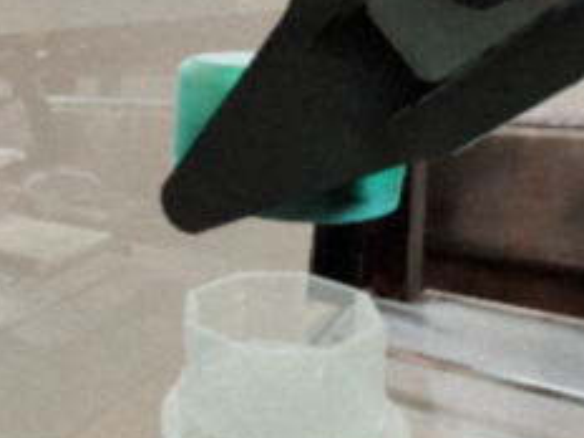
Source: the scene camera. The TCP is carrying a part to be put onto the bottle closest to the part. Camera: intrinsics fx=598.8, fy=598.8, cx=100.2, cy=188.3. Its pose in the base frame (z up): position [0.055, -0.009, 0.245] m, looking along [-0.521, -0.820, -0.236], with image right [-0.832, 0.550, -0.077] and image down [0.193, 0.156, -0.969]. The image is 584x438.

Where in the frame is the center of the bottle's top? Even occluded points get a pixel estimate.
(278, 307)
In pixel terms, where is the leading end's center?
(279, 186)
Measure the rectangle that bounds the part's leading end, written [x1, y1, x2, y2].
[171, 159, 397, 225]
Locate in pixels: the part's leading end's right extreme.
(396, 198)
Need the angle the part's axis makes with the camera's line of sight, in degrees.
73.7 degrees
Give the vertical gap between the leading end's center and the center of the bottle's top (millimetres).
12.9 mm
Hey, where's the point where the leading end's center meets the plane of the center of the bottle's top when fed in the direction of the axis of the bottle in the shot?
(279, 271)
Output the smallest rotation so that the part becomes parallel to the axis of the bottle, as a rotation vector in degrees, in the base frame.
[6, 3, 0]
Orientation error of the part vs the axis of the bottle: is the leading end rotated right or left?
Left
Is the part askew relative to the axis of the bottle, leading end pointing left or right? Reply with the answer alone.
Left
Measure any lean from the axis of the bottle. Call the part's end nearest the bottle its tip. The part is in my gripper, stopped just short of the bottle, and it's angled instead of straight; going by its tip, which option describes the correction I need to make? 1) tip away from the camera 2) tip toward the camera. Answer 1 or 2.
2
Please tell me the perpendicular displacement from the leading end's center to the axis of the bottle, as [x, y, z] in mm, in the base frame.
[9.5, 7.8, 0.0]
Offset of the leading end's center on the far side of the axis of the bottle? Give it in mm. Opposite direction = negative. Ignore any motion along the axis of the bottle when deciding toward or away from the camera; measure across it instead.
12.2
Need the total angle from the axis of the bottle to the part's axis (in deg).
6.9 degrees
